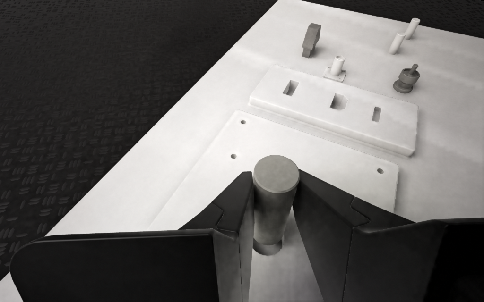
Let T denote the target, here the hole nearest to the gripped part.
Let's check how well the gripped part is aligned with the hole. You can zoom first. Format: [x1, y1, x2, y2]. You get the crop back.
[190, 160, 310, 280]
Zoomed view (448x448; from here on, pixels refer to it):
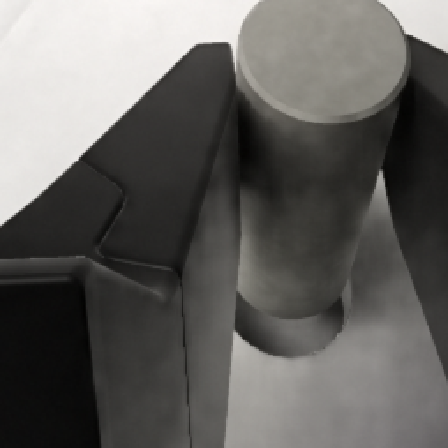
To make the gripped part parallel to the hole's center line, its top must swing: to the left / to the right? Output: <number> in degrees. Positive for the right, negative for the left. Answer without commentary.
+1.8
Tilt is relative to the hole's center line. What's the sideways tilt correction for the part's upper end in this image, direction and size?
Right, 1.8°
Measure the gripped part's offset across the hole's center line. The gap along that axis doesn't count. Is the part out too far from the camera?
Yes
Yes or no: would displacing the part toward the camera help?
Yes
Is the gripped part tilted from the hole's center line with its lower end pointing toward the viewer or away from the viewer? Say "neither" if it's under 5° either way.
neither
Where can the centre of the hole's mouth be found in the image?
[286, 289]
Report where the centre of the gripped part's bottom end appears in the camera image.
[288, 260]
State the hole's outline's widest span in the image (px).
135 px
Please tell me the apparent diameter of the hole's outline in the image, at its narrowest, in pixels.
125 px
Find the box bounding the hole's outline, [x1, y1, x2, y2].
[220, 226, 351, 356]
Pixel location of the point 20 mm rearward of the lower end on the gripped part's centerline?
[299, 190]
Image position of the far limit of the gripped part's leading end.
[302, 206]
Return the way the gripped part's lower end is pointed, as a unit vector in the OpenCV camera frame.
[0.01, 0.64, 0.77]
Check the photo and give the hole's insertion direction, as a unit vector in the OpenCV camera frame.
[-0.02, 0.63, 0.78]
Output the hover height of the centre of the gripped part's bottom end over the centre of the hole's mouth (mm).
1.4 mm
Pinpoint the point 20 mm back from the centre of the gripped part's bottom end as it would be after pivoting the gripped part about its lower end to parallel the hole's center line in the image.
[305, 193]
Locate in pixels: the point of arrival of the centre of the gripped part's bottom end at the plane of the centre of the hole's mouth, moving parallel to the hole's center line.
[287, 264]
